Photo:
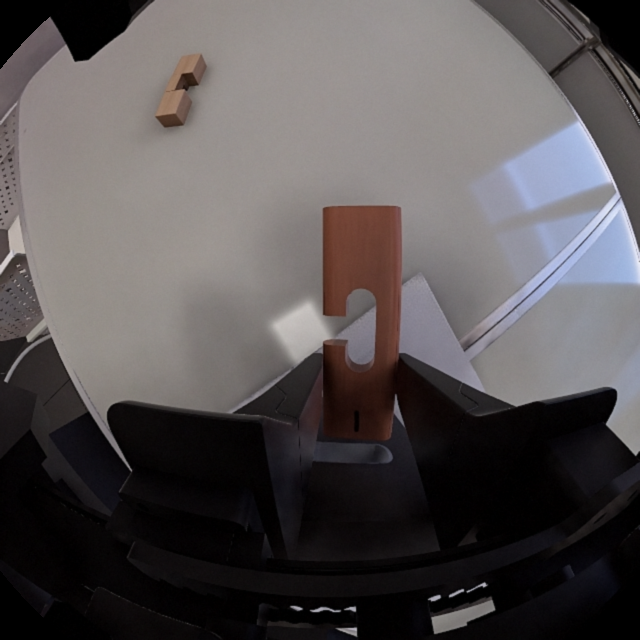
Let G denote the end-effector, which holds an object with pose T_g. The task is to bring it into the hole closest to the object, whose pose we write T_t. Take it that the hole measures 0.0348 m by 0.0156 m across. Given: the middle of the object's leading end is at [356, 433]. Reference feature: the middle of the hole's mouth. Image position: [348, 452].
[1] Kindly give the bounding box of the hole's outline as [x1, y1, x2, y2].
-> [307, 442, 389, 462]
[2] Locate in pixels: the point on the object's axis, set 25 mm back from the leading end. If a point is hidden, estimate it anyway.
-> [359, 378]
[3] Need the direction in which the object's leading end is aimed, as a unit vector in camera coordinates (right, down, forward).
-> [0.00, 0.99, 0.16]
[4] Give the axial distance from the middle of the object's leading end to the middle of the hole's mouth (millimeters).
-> 8.6
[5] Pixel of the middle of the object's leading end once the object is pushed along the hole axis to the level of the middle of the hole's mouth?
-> [353, 450]
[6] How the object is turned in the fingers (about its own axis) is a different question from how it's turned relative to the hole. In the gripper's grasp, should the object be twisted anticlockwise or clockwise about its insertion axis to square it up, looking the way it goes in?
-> Anticlockwise
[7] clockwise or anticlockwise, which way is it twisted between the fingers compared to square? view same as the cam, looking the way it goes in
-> clockwise
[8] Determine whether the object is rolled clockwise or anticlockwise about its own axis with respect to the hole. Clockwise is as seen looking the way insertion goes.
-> clockwise
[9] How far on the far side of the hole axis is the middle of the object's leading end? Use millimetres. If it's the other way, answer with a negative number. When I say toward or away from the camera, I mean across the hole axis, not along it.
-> +2.6
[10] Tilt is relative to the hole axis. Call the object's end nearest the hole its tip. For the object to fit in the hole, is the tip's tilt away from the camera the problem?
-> Yes
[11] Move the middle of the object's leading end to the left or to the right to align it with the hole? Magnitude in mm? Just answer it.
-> 2.0 mm left
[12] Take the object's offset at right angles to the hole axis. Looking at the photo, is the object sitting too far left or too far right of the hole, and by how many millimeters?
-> Too far right, 2.0 mm
